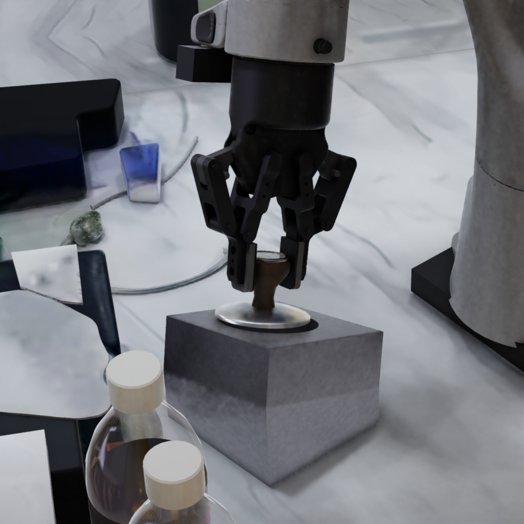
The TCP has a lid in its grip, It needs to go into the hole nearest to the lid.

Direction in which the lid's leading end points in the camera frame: [-0.07, 0.98, 0.20]

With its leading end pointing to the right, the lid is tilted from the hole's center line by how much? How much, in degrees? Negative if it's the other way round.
0

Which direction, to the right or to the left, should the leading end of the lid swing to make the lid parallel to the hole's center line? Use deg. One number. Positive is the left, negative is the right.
0
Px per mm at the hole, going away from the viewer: 0.3

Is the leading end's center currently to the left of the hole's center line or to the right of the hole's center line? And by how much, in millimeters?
Left, 4.7 mm

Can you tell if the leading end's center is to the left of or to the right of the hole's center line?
Left
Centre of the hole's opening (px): (268, 321)
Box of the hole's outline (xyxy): [218, 310, 318, 333]
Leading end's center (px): (262, 317)
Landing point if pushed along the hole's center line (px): (262, 320)

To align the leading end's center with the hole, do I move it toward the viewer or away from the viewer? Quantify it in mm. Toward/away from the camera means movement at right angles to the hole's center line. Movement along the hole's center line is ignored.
Unclear from this view: probably between 4.0 mm toward and 10.0 mm away. A closer look or another angle would help.
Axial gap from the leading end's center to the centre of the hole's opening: 2.8 mm
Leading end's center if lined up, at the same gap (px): (268, 317)
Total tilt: 1°
